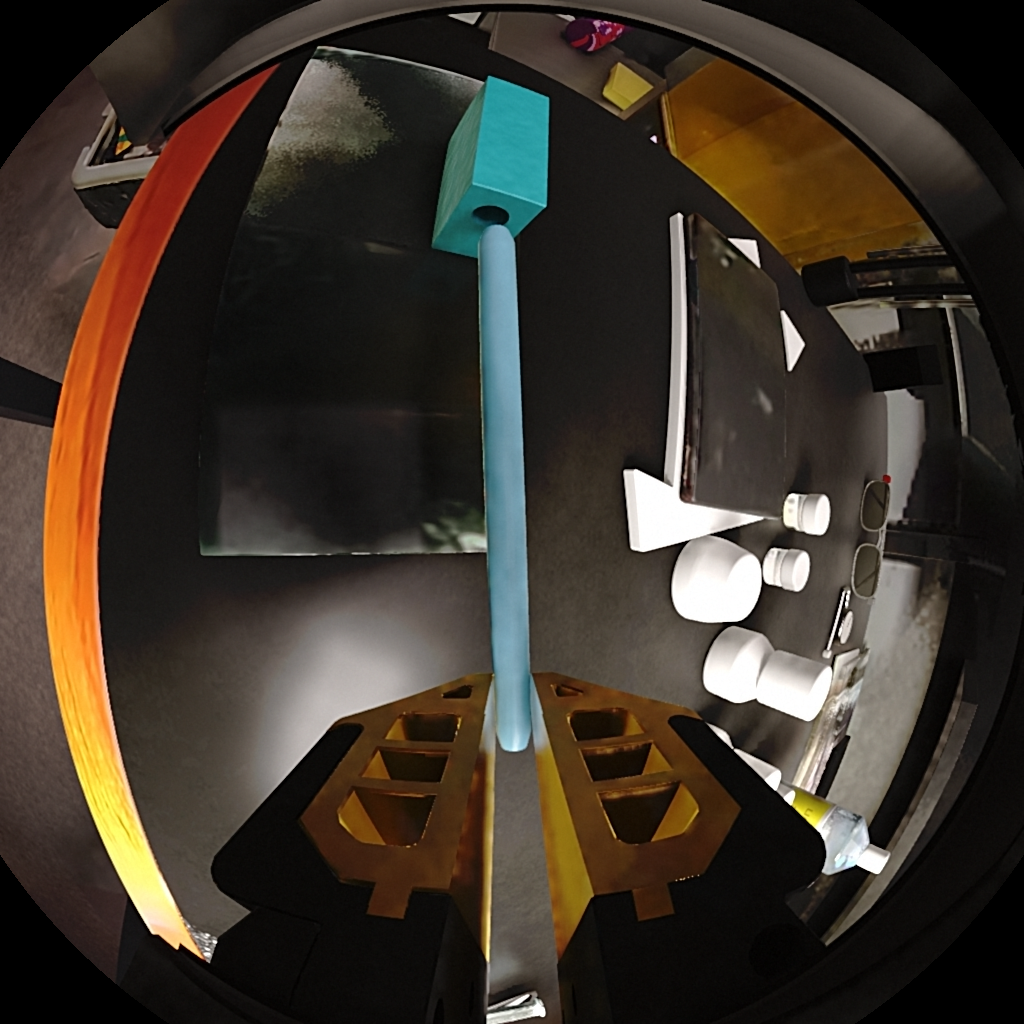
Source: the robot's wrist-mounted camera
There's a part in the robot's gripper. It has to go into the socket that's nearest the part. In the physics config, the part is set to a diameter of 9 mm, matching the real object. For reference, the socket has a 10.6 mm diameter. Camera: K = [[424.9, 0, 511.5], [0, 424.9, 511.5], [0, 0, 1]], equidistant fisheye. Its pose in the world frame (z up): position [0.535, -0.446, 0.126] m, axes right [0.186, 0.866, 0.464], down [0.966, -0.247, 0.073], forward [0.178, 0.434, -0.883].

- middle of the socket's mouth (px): (490, 216)
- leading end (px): (496, 233)
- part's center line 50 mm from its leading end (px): (501, 413)
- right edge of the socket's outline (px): (509, 217)
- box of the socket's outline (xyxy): [471, 205, 509, 226]
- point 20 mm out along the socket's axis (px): (484, 275)
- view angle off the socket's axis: 54°
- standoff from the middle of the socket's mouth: 9.8 mm
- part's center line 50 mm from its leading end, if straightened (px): (482, 418)
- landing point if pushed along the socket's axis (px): (498, 205)
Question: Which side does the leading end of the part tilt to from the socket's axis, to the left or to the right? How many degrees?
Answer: left, 5°
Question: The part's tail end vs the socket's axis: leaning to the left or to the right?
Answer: right
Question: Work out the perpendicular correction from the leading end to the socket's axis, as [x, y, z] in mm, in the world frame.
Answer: [0.1, 0.4, -6.1]
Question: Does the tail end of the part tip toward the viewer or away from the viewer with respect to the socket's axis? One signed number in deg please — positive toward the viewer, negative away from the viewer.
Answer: 6
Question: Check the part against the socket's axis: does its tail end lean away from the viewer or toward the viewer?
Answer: toward
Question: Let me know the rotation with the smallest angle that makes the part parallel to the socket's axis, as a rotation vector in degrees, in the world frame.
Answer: [2, 7, -2]
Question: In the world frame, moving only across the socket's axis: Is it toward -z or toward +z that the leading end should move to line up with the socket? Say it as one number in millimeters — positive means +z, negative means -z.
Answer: -6.1
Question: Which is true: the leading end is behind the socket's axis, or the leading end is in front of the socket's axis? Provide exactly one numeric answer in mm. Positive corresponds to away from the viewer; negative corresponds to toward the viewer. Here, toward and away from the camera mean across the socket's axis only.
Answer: -5.8
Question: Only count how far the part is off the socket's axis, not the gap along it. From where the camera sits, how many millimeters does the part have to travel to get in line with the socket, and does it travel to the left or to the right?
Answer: 1.9 mm, to the left
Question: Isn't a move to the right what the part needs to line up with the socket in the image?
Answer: No
